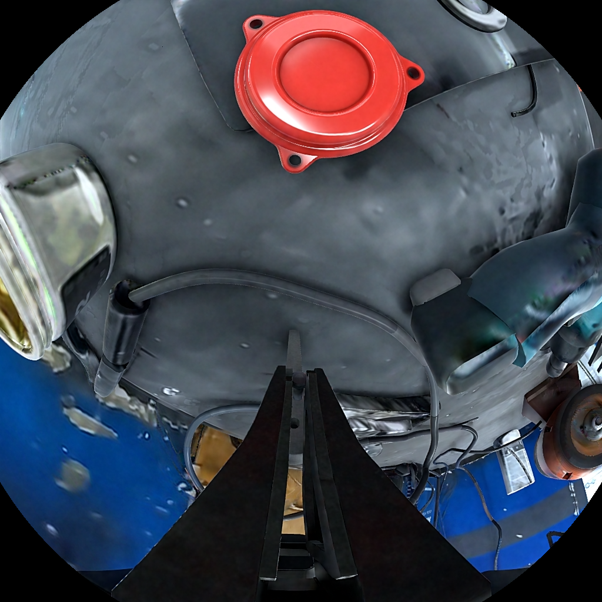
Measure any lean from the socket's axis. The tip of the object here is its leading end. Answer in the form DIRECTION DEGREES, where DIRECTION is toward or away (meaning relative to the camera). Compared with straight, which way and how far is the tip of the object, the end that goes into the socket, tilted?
toward 3
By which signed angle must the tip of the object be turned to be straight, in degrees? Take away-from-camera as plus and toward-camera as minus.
+3°
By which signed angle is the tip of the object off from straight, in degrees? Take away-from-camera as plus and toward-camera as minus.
-3°
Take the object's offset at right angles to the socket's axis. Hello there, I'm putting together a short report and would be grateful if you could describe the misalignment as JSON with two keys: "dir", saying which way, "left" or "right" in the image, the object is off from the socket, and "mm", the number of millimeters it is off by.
{"dir": "right", "mm": 0.7}
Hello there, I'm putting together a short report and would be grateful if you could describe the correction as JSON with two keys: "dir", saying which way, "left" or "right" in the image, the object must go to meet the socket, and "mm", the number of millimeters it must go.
{"dir": "left", "mm": 0.7}
